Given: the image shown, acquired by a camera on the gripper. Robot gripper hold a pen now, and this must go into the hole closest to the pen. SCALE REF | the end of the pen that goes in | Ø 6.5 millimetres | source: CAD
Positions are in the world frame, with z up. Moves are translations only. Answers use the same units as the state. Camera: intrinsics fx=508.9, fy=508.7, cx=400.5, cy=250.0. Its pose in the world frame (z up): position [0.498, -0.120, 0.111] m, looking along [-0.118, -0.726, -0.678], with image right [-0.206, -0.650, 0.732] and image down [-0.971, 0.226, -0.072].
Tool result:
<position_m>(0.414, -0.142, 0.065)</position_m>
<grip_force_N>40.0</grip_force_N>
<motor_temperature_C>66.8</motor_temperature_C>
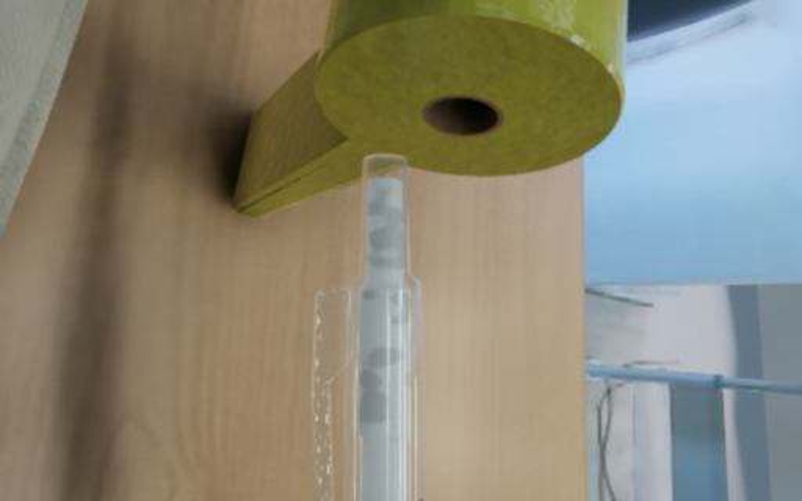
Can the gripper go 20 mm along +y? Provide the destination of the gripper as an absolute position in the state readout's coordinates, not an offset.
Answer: (0.414, -0.122, 0.065)
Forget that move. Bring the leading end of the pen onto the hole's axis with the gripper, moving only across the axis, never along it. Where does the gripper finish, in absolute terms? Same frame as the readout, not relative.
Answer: (0.412, -0.146, 0.073)
